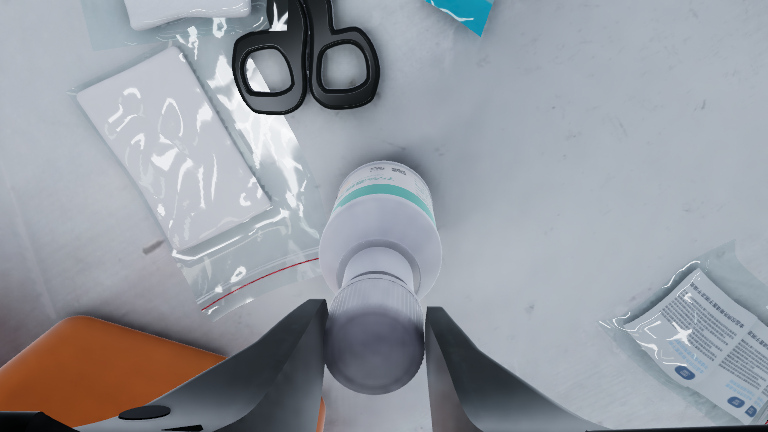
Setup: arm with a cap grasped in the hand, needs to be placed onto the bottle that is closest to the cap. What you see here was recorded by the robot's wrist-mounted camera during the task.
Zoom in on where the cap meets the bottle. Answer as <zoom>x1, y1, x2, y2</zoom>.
<zoom>300, 220, 470, 390</zoom>
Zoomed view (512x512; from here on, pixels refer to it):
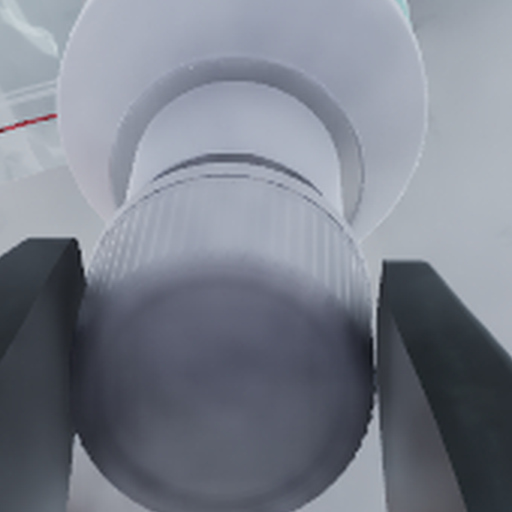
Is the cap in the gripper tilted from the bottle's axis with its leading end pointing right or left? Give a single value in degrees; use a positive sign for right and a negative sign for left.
0
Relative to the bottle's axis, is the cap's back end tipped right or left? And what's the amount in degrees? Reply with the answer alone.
0°
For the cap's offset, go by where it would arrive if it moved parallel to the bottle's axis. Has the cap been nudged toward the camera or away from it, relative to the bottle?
Away from it
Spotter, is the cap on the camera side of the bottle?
No
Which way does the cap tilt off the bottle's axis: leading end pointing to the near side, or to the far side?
Far side
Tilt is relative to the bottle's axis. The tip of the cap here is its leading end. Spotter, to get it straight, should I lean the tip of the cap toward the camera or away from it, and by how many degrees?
Toward the camera, 4°
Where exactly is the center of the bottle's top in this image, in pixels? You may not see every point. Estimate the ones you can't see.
(230, 256)
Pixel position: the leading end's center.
(228, 294)
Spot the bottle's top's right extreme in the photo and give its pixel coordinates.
(345, 264)
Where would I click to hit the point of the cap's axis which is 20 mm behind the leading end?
(219, 395)
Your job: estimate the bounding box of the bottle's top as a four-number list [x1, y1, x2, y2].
[116, 151, 344, 355]
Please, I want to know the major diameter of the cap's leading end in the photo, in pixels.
283 px
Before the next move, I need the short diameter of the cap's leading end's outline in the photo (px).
258 px
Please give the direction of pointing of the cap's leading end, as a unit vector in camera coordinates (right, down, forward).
[0.03, -0.26, 0.97]
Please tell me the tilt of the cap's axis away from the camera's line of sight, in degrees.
26°
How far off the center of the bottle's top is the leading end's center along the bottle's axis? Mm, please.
3.0 mm
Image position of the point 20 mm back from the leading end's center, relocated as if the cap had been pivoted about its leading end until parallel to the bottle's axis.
(220, 409)
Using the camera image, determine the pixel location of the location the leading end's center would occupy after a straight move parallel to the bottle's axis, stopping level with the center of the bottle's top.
(229, 279)
